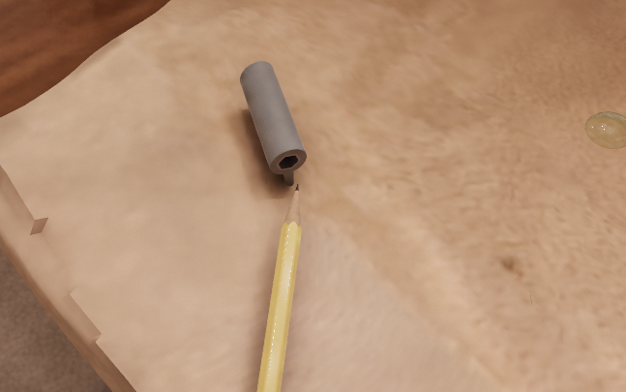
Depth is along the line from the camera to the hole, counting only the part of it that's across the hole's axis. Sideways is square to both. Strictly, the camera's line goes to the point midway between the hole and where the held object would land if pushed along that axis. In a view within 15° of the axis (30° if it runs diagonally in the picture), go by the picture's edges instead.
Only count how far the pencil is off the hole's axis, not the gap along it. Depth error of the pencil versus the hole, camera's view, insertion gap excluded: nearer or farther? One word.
nearer

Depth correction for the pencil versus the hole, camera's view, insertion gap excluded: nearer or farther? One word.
farther

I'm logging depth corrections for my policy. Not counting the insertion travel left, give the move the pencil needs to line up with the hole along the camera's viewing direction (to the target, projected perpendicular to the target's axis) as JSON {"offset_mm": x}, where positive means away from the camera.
{"offset_mm": 4}

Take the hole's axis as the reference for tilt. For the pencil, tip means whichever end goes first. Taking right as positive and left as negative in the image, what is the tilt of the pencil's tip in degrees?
22°

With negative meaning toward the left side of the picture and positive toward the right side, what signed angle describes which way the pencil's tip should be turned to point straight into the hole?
-22°

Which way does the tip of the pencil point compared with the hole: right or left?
Right
